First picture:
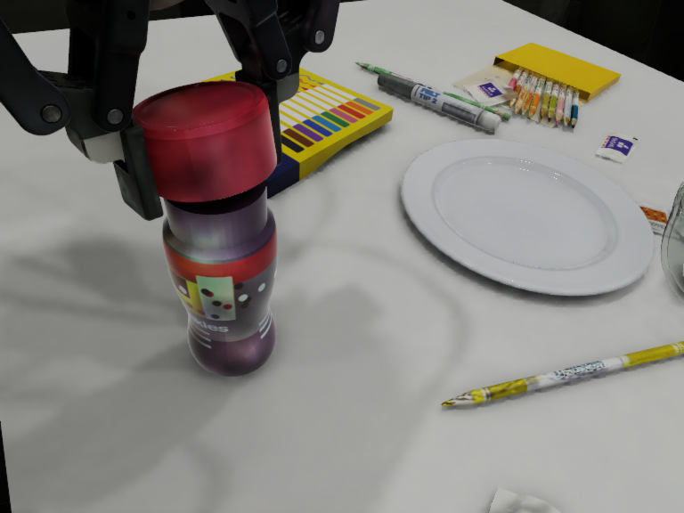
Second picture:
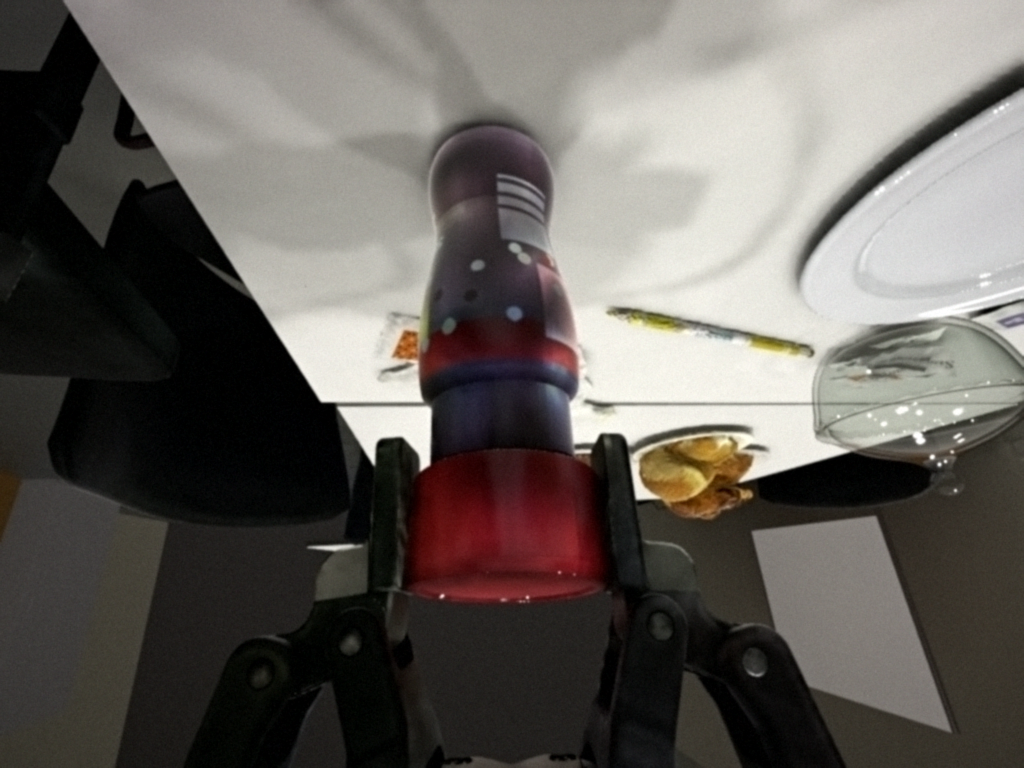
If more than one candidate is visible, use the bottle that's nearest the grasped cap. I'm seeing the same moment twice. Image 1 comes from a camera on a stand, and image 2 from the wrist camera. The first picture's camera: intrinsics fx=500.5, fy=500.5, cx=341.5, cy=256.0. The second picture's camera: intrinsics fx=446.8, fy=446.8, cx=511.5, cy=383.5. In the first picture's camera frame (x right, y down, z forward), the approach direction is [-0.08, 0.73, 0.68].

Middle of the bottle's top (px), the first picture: [215, 181]
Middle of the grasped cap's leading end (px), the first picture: [214, 168]
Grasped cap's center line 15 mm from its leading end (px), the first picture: [205, 133]
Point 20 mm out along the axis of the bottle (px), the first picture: [210, 138]
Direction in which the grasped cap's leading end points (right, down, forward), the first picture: [0.07, 0.79, 0.60]
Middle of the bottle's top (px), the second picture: [503, 465]
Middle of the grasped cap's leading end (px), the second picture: [506, 485]
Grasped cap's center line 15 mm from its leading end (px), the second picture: [506, 540]
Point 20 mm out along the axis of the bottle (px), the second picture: [507, 538]
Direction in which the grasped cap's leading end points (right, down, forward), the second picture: [-0.01, -0.84, 0.54]
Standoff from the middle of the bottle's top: 6 mm
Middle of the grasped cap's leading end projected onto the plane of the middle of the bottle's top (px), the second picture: [505, 465]
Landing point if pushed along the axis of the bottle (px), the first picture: [215, 180]
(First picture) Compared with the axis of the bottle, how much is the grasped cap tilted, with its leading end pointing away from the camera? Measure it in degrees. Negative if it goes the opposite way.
-8
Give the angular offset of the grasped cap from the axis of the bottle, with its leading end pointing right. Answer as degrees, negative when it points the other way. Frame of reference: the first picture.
7
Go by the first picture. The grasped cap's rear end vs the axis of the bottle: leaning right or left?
Left
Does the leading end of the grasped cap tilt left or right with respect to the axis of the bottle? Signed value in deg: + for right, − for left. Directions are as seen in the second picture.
3
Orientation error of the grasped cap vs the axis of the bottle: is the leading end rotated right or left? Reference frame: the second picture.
Right
